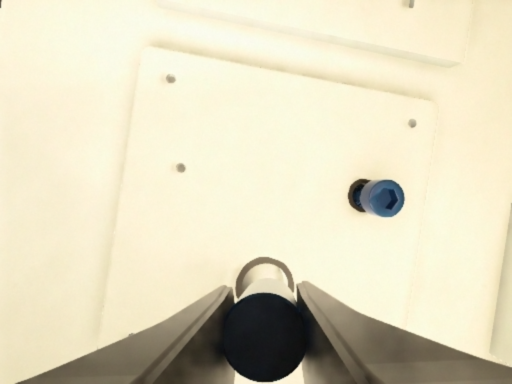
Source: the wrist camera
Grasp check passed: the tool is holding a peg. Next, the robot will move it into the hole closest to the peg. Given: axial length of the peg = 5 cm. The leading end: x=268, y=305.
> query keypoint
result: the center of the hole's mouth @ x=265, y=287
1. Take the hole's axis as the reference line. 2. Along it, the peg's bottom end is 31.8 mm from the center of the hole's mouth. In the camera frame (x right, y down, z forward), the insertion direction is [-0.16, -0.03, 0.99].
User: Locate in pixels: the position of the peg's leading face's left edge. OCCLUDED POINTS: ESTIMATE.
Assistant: x=240, y=306
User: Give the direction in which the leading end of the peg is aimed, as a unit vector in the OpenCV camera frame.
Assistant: [0.04, 0.13, 0.99]
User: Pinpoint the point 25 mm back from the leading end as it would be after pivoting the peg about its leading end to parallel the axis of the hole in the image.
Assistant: x=288, y=334
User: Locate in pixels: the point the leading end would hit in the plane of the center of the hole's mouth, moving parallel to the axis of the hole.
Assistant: x=251, y=281
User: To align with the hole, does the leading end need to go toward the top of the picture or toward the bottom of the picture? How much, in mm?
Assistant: 2.2 mm down
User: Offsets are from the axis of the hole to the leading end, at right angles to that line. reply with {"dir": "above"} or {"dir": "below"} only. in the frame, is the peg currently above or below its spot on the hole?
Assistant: {"dir": "above"}
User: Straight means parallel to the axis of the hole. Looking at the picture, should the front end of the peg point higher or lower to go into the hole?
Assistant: higher
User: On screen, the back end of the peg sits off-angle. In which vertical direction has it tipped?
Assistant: Up
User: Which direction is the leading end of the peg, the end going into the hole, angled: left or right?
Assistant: right
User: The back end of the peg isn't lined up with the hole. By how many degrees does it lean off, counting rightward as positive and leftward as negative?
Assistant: -12°
